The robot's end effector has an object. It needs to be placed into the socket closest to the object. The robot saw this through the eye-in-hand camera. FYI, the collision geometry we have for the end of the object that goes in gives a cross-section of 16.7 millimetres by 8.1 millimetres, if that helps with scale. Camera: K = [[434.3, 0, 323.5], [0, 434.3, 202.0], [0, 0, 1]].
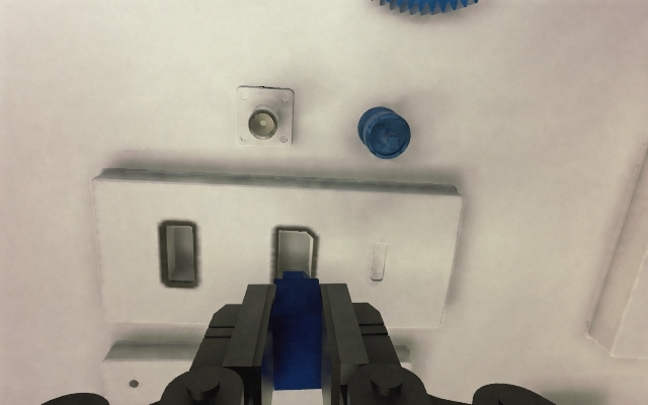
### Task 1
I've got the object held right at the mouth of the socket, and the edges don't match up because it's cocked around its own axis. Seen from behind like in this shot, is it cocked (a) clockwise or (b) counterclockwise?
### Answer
b

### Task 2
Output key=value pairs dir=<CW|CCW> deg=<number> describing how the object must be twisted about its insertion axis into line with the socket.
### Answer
dir=CW deg=4

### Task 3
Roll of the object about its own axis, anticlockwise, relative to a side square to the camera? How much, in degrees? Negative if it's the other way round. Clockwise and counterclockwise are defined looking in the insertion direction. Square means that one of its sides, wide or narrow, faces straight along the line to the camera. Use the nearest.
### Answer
0

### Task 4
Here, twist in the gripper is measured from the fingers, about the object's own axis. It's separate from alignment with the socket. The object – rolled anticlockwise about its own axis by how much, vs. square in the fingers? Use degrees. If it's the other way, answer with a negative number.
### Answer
1

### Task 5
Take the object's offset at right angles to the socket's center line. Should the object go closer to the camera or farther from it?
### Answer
Closer

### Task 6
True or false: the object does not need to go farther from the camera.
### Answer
True

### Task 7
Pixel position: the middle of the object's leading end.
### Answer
(297, 296)

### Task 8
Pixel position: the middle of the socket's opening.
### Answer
(295, 259)

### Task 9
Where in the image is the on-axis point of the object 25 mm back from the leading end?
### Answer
(297, 352)

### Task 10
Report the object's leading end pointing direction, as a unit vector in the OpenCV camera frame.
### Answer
[-0.07, -0.32, 0.95]

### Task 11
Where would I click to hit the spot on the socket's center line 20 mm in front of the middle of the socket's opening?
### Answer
(296, 290)

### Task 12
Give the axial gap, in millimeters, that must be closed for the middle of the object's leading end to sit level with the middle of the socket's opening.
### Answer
19 mm

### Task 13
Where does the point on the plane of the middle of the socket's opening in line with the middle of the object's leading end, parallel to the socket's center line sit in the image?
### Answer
(295, 266)

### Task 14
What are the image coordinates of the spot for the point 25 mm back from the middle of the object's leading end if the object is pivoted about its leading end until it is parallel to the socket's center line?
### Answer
(299, 352)

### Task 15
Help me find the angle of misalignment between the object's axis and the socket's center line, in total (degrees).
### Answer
1°
